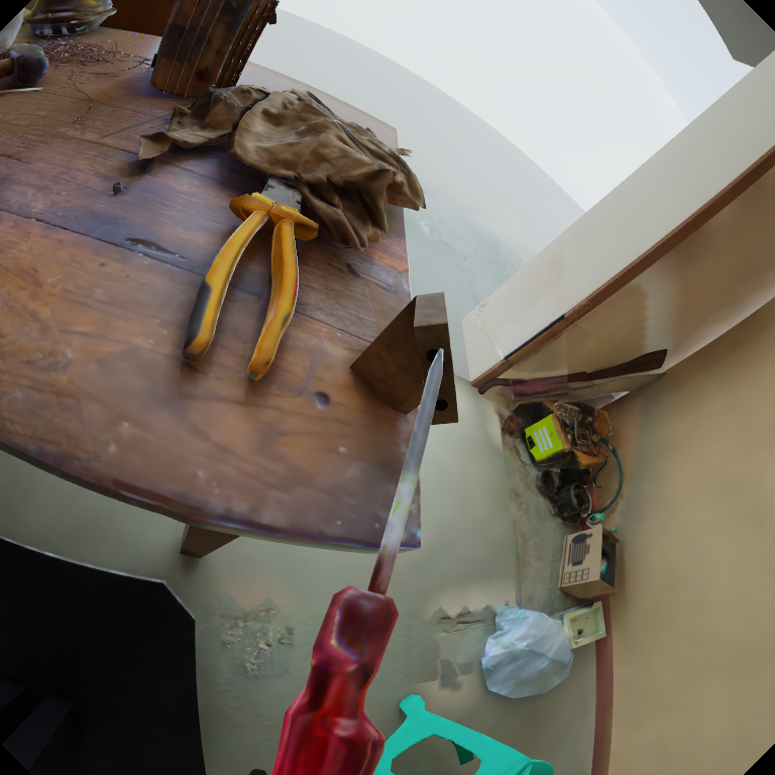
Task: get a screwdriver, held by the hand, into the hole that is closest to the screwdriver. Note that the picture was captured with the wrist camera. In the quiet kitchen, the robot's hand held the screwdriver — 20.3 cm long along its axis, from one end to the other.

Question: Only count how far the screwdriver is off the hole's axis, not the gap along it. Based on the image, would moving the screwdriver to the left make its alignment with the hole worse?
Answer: No

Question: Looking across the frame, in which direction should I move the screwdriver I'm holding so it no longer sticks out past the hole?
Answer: To the left.

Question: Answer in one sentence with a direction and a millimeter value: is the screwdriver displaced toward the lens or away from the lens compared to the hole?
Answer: It is displaced 4.3 mm toward the lens.

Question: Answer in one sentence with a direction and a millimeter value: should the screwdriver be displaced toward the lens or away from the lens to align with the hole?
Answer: It should be displaced 4.3 mm away from the lens.

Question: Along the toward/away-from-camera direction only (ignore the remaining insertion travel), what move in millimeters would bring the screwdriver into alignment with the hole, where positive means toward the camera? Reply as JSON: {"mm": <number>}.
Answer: {"mm": -4.3}

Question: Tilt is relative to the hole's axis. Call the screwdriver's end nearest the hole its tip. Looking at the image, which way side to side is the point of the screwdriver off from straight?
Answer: Right

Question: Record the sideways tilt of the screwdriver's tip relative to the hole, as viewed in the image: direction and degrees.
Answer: Right, 13°

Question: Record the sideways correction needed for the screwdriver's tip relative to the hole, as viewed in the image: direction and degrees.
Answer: Left, 13°

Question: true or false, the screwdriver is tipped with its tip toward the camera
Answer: true

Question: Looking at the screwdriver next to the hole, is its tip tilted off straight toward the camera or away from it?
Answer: Its tip is tilted off toward the camera.

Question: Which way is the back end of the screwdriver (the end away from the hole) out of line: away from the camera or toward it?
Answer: Away from the camera
